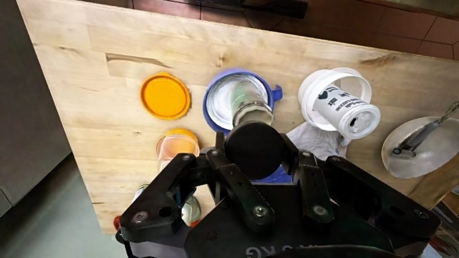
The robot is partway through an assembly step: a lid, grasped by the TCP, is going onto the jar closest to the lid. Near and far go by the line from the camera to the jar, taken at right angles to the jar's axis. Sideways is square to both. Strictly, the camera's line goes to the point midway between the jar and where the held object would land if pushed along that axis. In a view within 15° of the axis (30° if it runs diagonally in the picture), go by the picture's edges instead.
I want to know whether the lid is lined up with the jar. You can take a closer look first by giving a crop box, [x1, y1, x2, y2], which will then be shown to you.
[180, 70, 320, 210]
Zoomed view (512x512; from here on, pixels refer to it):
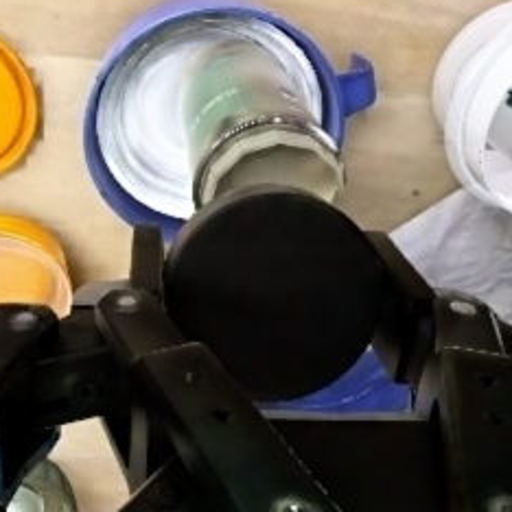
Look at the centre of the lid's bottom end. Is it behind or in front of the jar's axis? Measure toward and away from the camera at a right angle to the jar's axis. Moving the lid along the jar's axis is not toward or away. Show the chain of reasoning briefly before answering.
Leading end at (264, 285), jar at (276, 204)
Gap along the axis ≈ 46.1 mm
Pushed straight on, it lands at (236, 193)
Its miss has a component of 24.1 px toward the viewer
Scale that way ≈ 2.8 px/mm
Offset = 24.1 / 2.8 = 8.6 mm
So: in front
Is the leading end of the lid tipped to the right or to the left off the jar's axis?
left
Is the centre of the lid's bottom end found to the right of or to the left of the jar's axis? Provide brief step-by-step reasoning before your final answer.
Leading end at (264, 285), jar at (276, 204)
Gap along the axis ≈ 46.1 mm
Pushed straight on, it lands at (236, 193)
Its miss has a component of 34.1 px to the left
Scale that way ≈ 3.31 px/mm
Offset = 34.1 / 3.31 = 10.3 mm
So: left
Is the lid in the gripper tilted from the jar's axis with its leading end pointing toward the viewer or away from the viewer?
away
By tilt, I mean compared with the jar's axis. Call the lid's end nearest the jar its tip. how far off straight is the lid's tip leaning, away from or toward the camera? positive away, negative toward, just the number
+19°
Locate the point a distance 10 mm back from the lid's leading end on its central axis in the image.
(273, 298)
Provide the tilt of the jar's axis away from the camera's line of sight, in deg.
32°
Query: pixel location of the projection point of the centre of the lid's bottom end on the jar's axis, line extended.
(314, 297)
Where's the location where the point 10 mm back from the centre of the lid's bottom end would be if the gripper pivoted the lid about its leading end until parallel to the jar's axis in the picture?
(273, 311)
